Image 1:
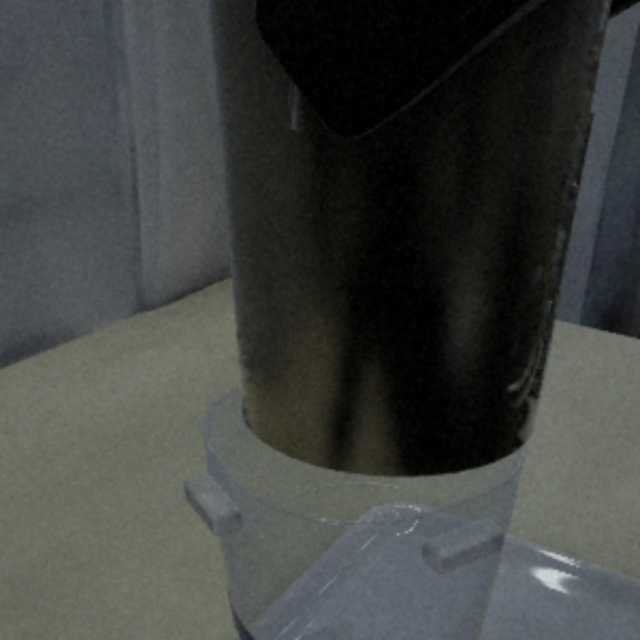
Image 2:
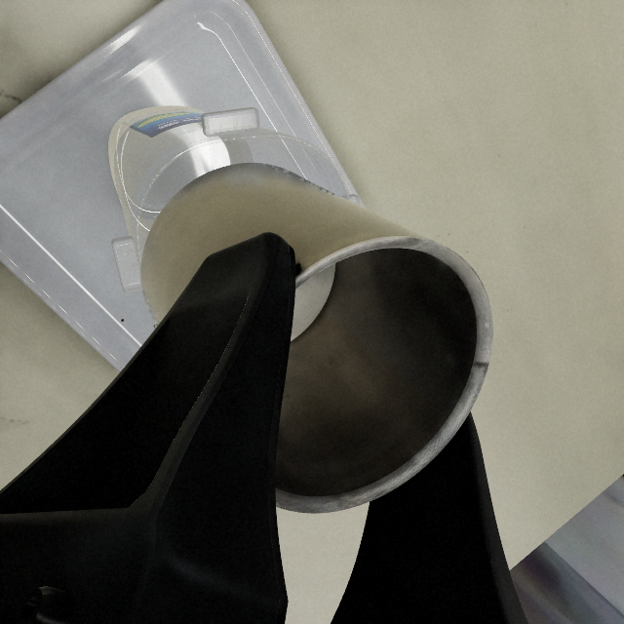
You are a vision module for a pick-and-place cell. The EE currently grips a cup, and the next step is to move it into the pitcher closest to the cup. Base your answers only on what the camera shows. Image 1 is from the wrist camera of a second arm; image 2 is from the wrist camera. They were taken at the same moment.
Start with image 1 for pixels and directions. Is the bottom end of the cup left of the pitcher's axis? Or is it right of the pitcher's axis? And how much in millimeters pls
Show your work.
Leading end at (389, 409), pitcher at (362, 426)
Gap along the axis ≈ 6.4 mm
Pushed straight in, it lands at (387, 432)
Its miss has a component of 25.0 px right
Scale that way ≈ 4.02 px/mm
Offset = 25.0 / 4.02 = 6.2 mm
Answer: 6.2 mm right
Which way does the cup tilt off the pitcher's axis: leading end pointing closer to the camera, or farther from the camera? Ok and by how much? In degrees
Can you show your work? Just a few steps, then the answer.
If it were straight, the cup would be seen about 63° from end-on
It's seen about 67° from end-on
Its back end leans 67 - 63 = 4° farther from the camera, so its leading end points closer to the camera
Answer: 4° closer
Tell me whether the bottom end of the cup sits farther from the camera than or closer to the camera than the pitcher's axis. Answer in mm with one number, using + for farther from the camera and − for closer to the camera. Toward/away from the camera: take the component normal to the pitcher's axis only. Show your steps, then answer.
Image 1: leading end at (389, 409), pitcher at (362, 426)
Image 2: leading end at (246, 267), pitcher at (254, 248)
Let g be the gap along the axis, d the offset away from image 1's camera, and s the offset to the right in image 1
s ≈ 6.2 mm
In image 1 it looks 4.4 mm out along the axis: 0.88 g + 0.47 d - 0.01 s = 4.4
In image 2 it looks 2.4 mm out along the axis: 0.42 g + 0.86 d + 0.3 s = 2.4
Solving: g = 6.4 mm, d = -2.5 mm
Answer: -2.5
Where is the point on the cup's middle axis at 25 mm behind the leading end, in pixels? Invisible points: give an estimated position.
(394, 303)
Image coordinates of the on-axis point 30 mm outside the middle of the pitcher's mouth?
(367, 306)
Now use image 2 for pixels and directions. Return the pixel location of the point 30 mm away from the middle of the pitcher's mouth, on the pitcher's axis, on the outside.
(284, 277)
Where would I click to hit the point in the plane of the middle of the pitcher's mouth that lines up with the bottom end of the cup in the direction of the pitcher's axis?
(240, 261)
